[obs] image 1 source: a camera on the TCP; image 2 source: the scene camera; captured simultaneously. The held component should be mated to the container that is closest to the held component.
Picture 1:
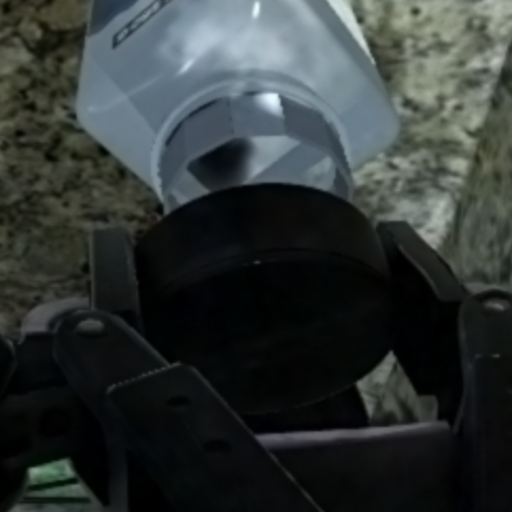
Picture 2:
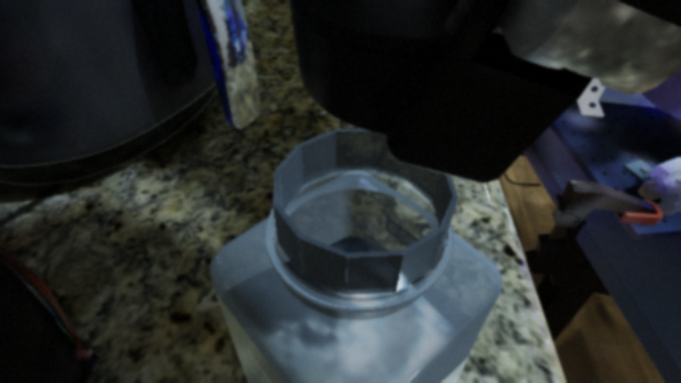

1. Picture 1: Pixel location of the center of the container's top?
(259, 209)
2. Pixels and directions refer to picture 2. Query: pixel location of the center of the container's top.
(363, 183)
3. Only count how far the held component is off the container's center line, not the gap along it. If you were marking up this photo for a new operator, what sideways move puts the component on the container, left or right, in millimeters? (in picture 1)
Right, 3 mm
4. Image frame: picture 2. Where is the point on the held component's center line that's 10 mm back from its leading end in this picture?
(427, 13)
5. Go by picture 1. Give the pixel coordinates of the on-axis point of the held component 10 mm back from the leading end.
(261, 312)
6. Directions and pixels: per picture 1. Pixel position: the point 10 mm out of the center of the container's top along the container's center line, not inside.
(263, 236)
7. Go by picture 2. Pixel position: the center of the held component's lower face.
(424, 56)
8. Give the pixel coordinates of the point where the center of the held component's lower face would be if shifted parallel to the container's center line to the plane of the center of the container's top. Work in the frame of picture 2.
(406, 170)
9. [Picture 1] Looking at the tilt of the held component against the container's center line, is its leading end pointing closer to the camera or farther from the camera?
closer
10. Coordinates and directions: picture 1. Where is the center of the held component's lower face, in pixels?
(255, 273)
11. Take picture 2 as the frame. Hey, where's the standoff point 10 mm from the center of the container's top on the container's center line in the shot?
(365, 155)
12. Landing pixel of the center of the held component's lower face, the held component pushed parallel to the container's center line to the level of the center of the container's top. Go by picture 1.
(241, 172)
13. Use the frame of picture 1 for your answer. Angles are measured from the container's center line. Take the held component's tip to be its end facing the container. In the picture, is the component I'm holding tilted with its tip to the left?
Yes
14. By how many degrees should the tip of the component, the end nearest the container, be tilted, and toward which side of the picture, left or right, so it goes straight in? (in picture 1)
2° to the right
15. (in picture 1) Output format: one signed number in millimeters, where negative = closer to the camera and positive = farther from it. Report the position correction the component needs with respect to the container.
13
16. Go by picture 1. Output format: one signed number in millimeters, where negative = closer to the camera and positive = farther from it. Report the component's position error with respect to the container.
-13
